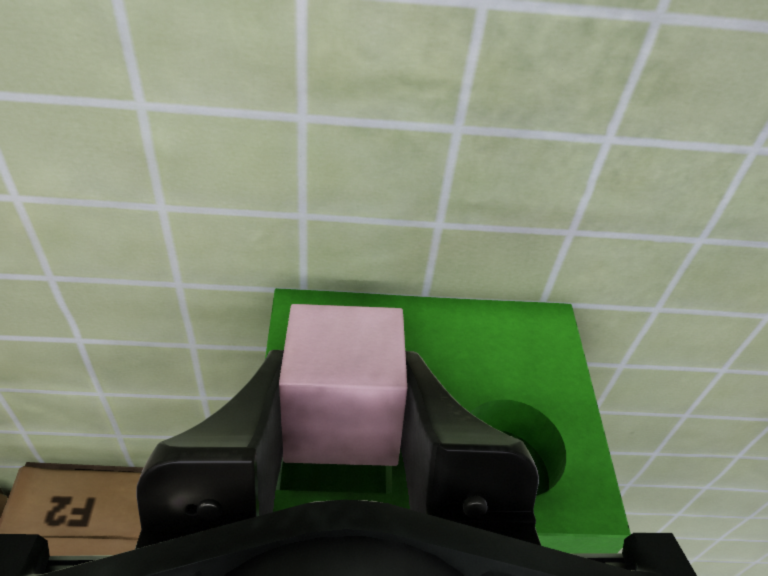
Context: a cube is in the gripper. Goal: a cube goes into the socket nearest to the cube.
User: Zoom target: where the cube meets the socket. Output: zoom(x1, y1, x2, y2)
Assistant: zoom(210, 300, 470, 560)
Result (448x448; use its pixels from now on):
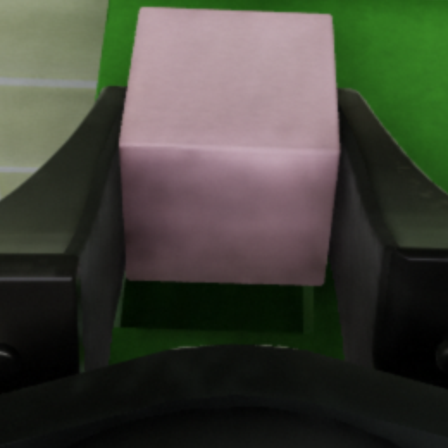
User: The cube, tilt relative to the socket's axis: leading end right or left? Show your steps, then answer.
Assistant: Leading end at (228, 208)
30 mm back along its center line: (232, 93)
If it were straight, that would be at (236, 117)
The difference has a component of 5.2 px left
At about 5.87 px/mm, that's 5.2 / 5.87 = 0.9 mm
Its back end leans asin(0.9 / 30) = 2° that way, so its leading end points right
So: Right
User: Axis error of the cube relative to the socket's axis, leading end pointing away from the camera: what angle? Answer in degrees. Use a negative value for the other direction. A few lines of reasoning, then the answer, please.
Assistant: If it were straight, the cube would be seen about 30° from end-on
It's seen about 41° from end-on
Its back end leans 41 - 30 = 11° away from the camera, so its leading end points toward the camera
So: -11
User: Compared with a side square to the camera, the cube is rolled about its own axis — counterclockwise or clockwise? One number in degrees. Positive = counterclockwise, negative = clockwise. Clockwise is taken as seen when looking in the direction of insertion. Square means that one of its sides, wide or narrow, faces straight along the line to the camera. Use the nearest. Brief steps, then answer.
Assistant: Across its leading end, its midline runs from (135, 205) to (321, 211)
Square to the camera, that would run from (135, 206) to (321, 210)
So it's rolled about 0°
So: 0
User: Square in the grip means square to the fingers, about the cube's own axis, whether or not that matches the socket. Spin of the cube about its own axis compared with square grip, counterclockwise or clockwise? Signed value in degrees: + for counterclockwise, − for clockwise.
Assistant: -1
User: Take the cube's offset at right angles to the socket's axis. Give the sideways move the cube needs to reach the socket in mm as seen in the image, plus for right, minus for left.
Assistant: -1.6 mm
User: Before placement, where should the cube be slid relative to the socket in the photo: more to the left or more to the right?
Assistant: It should be slid more to the left.
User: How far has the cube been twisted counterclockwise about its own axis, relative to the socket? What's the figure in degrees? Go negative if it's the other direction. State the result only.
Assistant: 0
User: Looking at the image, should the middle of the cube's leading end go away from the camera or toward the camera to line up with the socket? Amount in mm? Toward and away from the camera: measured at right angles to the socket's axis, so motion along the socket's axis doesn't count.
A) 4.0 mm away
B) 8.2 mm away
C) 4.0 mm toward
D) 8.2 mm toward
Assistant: C
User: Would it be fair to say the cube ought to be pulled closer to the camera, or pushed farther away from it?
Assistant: pulled
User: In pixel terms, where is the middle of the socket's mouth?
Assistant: (217, 240)
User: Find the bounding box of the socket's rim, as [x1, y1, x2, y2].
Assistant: [111, 155, 314, 333]
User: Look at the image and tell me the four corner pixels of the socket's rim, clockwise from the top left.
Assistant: (130, 155), (311, 162), (314, 333), (111, 327)
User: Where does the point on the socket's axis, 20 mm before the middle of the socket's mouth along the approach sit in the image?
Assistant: (221, 184)
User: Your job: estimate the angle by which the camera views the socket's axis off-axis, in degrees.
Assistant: 29
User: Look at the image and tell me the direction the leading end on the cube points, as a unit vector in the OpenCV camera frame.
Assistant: [-0.06, 0.79, 0.61]
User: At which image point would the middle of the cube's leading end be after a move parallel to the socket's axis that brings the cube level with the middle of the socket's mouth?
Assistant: (227, 221)
